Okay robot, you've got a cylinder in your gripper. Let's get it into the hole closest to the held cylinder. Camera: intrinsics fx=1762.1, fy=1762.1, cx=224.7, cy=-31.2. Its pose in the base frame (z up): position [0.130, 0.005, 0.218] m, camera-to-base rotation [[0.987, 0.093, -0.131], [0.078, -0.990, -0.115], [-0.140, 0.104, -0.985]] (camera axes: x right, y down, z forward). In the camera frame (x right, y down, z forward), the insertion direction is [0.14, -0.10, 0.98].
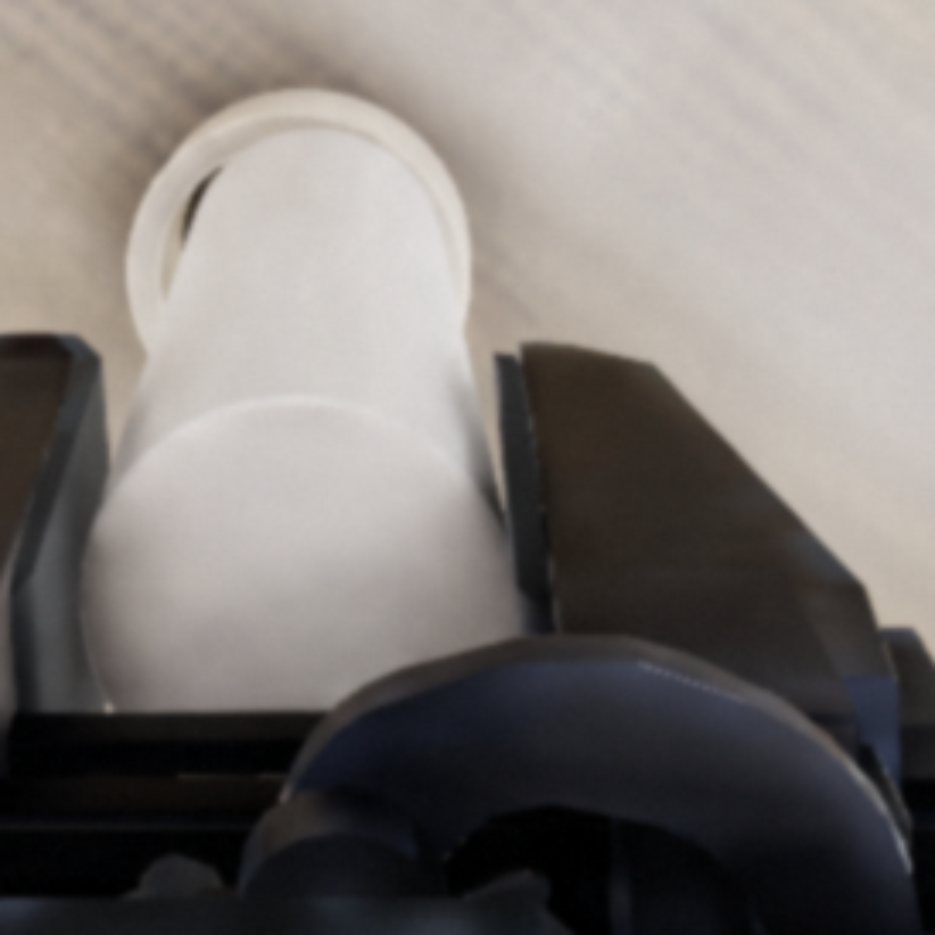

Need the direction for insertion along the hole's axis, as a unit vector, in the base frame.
[0.00, 0.00, -1.00]
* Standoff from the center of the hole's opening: 3 mm
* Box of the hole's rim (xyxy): [158, 145, 433, 414]
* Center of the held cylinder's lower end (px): (315, 252)
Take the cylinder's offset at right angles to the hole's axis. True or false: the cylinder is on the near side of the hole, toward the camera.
True
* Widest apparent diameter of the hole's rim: 279 px
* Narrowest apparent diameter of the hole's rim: 265 px
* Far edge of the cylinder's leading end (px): (274, 366)
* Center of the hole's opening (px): (294, 281)
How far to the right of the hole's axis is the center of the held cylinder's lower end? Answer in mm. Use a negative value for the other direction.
+1
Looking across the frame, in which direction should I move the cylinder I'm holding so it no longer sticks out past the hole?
To the left.
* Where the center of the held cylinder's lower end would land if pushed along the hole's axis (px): (317, 244)
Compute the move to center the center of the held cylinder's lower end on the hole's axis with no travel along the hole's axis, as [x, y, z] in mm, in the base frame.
[-2.4, -4.7, 0.0]
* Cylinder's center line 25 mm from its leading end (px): (311, 317)
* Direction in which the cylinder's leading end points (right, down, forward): [0.07, -0.11, 0.99]
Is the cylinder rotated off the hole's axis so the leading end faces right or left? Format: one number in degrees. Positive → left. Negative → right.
+4
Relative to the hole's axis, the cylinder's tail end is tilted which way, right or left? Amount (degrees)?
Right, 4 deg
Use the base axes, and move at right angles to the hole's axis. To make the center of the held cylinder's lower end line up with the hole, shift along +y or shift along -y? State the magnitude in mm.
-y, 5 mm
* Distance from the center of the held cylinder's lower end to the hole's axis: 5 mm
